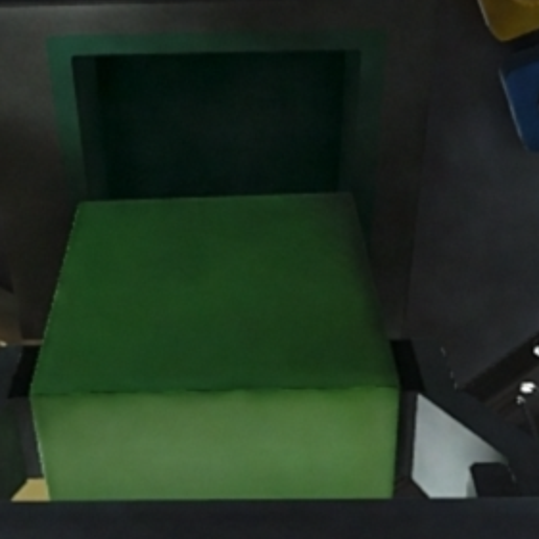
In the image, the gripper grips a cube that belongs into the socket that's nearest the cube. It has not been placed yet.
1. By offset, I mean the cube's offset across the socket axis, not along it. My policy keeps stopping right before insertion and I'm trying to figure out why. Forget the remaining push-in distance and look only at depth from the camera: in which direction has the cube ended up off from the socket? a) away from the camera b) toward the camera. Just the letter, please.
a
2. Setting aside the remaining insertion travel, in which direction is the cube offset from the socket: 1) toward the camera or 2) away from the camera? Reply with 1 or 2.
2
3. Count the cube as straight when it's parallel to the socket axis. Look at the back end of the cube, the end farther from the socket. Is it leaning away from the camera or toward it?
Toward it
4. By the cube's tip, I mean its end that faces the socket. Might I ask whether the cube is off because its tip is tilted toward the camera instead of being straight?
No
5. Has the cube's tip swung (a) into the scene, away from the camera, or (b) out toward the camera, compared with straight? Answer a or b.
a
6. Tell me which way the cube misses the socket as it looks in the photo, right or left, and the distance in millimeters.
Right, 1.3 millimeters
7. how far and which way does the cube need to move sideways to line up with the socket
1.3 mm left
